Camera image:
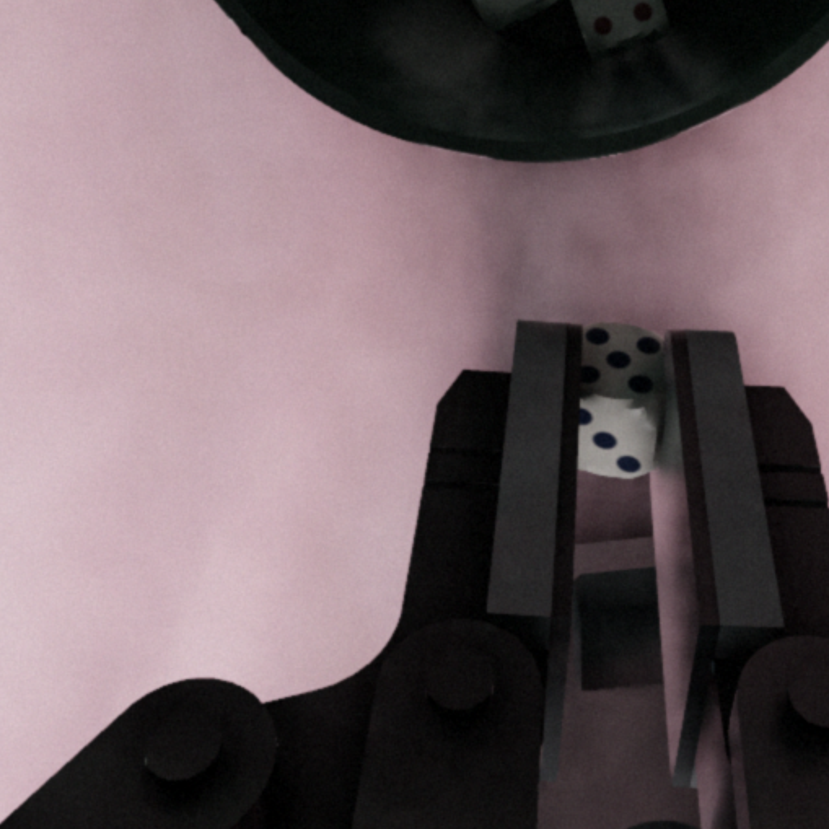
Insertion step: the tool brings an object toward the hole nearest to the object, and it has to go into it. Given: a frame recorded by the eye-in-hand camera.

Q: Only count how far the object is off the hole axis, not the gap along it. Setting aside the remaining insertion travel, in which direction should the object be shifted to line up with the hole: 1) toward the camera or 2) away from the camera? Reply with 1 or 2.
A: 2
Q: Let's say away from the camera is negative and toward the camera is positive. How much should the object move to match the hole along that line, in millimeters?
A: -1.8 mm
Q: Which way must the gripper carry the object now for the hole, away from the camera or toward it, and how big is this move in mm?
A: Away from the camera, 1.8 mm.
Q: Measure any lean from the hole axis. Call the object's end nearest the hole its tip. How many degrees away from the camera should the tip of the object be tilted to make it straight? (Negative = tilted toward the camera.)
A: -5°
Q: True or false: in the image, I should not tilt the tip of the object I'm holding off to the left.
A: True
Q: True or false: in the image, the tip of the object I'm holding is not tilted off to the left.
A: False
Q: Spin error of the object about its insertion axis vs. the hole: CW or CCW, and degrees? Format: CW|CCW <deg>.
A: CW 12
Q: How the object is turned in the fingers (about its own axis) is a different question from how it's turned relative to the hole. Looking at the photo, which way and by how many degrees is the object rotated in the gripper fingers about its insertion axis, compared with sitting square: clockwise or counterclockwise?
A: clockwise, 10°
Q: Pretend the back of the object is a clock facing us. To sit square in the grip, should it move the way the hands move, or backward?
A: It should move backward, 10°.
